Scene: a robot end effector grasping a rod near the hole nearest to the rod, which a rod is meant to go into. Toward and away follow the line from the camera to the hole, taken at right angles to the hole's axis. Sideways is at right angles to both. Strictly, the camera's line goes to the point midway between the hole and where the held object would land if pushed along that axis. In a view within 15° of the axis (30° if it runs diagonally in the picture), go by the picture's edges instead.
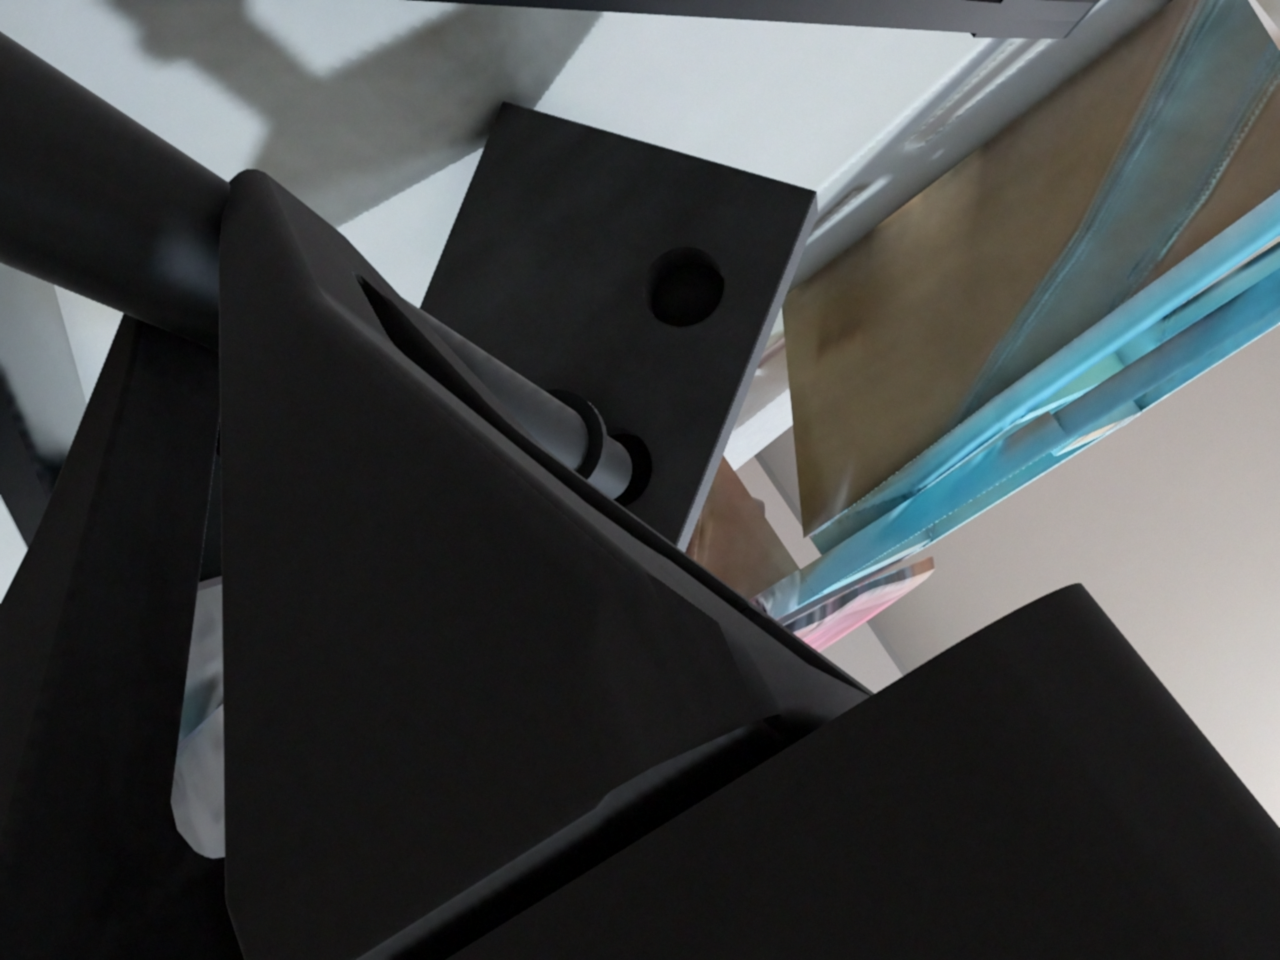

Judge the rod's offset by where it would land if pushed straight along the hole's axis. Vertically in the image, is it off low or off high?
Low

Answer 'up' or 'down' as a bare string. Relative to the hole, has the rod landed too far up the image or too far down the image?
down

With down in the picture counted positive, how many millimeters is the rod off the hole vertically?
1.6 mm

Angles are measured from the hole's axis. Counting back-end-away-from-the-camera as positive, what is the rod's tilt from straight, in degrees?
6 degrees

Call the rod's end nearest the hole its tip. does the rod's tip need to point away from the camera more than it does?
yes

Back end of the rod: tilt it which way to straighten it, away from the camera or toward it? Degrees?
Toward the camera, 6°
